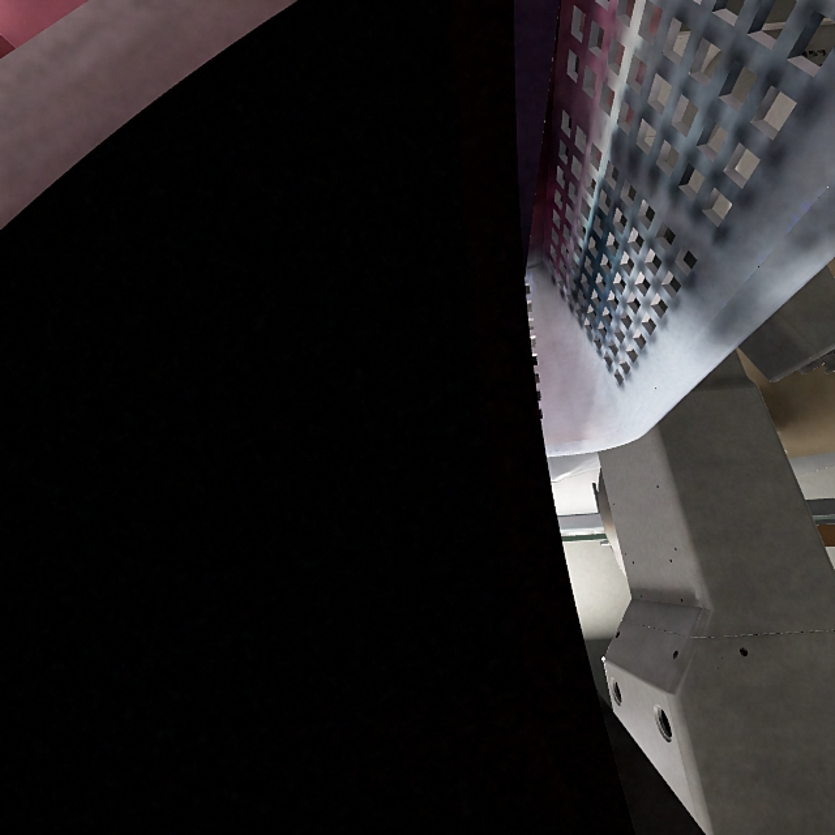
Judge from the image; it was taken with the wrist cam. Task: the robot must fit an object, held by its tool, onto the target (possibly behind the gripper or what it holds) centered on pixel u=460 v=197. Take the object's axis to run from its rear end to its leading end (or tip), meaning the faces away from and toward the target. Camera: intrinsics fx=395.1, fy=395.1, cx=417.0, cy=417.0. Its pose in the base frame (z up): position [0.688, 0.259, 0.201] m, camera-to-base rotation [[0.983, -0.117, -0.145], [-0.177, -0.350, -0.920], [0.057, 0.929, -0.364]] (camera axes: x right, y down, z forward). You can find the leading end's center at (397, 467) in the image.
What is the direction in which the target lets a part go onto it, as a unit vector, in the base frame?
[0.00, 0.00, -1.00]
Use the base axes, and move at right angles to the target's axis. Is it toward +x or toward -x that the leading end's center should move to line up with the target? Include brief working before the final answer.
Move to the right ≈ 28.1 mm, along [1.00, -0.10, 0.00]
Move away from the viewer ≈ -19.5 mm, along [-0.10, -1.00, 0.00]
x: 28.1 × 1.0 + -19.5 × -0.1 = 30.0 mm
So: +x
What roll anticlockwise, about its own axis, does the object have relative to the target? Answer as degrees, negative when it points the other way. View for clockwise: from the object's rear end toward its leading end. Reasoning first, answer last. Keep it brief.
Across its leading end, its midline runs from (315, 477) to (485, 455)
Matched to the target, that would run from (315, 477) to (485, 455)
So it's rolled about 0°
So: 0
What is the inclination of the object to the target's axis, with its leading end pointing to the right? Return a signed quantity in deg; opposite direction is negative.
-1
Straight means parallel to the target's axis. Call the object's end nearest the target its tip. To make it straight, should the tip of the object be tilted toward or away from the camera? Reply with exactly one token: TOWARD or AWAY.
TOWARD
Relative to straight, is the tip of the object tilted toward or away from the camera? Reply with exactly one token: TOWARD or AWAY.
AWAY
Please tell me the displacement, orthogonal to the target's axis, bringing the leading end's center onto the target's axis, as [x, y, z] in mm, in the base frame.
[29.9, 16.6, 0.0]
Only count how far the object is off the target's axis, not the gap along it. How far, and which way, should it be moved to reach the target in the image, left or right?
28.1 mm right
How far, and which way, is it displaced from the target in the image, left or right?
28.1 mm left
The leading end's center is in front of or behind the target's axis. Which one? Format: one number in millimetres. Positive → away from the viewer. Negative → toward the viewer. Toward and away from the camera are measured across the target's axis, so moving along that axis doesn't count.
+19.5
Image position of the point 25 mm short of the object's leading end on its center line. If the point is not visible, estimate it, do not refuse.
(401, 548)
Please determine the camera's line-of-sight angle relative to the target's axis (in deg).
40
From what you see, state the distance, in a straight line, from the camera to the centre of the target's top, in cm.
16.0 cm
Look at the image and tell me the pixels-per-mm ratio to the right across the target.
2.9
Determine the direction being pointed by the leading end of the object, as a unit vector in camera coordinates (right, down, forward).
[-0.06, -0.87, 0.48]
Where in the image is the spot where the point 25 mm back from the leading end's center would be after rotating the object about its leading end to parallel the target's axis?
(401, 549)
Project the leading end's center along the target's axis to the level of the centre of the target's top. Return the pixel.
(389, 247)
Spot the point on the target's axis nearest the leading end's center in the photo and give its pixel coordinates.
(492, 441)
